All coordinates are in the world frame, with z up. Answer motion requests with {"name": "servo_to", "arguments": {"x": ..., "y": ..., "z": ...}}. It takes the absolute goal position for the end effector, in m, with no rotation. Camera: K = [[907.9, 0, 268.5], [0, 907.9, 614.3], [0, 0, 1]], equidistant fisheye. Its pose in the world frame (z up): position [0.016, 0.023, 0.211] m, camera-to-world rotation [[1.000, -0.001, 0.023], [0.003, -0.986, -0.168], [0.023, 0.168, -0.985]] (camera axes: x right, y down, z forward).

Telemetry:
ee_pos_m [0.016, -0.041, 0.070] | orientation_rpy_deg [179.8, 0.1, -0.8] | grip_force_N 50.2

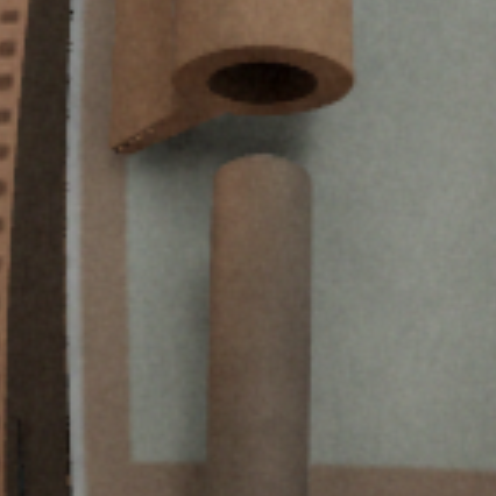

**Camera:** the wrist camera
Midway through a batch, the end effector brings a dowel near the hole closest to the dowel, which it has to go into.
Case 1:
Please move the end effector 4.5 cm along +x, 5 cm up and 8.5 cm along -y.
{"name": "servo_to", "arguments": {"x": 0.061, "y": -0.126, "z": 0.120}}
